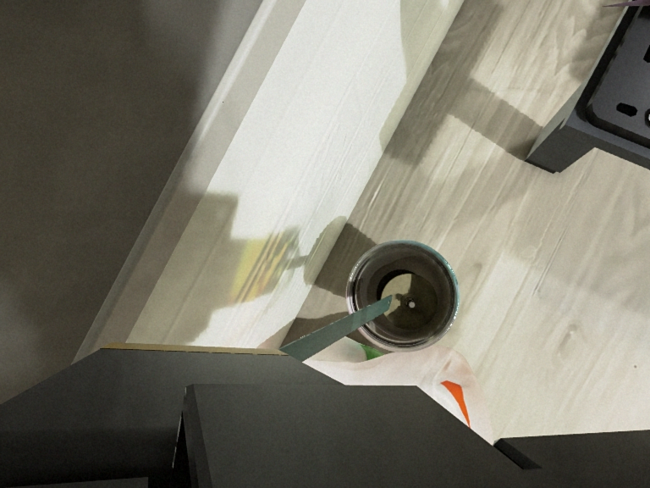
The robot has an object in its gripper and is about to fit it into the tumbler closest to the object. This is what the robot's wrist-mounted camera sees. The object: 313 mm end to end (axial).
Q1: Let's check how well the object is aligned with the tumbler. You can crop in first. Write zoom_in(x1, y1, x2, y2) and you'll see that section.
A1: zoom_in(310, 150, 520, 360)
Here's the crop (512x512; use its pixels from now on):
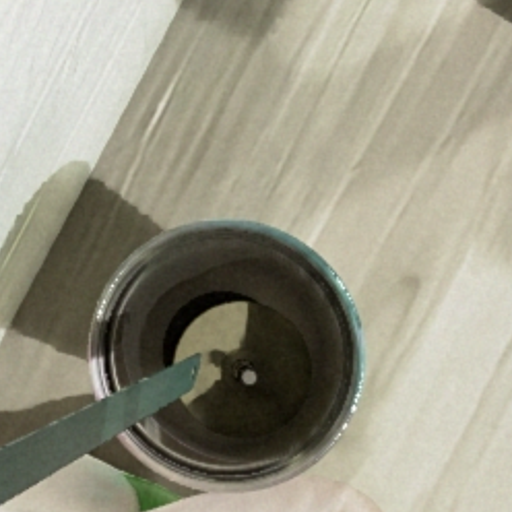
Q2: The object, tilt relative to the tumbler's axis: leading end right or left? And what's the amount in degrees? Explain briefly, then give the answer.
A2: Leading end at (198, 367)
50 mm back along its center line: (157, 389)
If it were straight, that would be at (191, 374)
The difference has a component of 34.5 px left
At about 3.48 px/mm, that's 34.5 / 3.48 = 9.9 mm
Its tail end leans asin(9.9 / 50) = 11° that way, so its leading end points right
So: right, 11°
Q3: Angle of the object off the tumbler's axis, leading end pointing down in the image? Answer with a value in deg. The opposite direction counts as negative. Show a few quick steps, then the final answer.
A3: Leading end at (198, 367)
50 mm back along its center line: (157, 389)
If it were straight, that would be at (191, 374)
The difference has a component of 15.8 px down in the image
At about 3.49 px/mm, that's 15.8 / 3.49 = 4.5 mm
Its tail end leans asin(4.5 / 50) = 5° that way, so its leading end points up in the image
So: -5
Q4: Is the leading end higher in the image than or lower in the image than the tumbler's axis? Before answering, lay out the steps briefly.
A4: Leading end at (198, 367), tumbler at (223, 354)
Gap along the axis ≈ 4.9 mm
Pushed straight in, it lands at (199, 366)
Its miss has a component of 12.9 px down in the image
Scale that way ≈ 2.97 px/mm
Offset = 12.9 / 2.97 = 4.3 mm
So: lower
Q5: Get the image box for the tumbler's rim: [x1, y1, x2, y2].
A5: [95, 225, 358, 485]
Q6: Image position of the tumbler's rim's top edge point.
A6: (221, 224)
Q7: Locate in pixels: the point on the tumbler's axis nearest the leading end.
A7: (223, 354)
